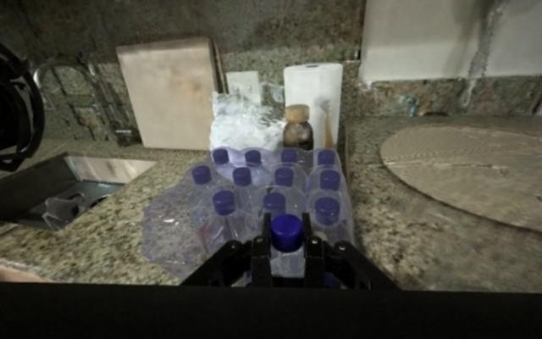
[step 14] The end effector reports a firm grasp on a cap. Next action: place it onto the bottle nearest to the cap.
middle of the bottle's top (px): (290, 248)
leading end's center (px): (287, 240)
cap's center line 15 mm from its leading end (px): (286, 227)
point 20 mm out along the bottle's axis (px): (289, 232)
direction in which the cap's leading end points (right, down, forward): [0.08, 0.90, 0.44]
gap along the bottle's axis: 8.1 mm
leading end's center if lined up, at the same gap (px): (290, 242)
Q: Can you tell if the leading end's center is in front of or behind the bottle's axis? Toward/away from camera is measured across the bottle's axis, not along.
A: behind
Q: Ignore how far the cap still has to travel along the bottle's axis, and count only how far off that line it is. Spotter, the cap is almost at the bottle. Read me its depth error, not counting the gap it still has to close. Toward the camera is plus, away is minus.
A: -1.9 mm
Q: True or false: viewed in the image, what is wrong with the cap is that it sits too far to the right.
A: False
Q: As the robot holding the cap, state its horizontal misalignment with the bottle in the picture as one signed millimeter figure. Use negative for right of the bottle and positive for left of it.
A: +2.7 mm
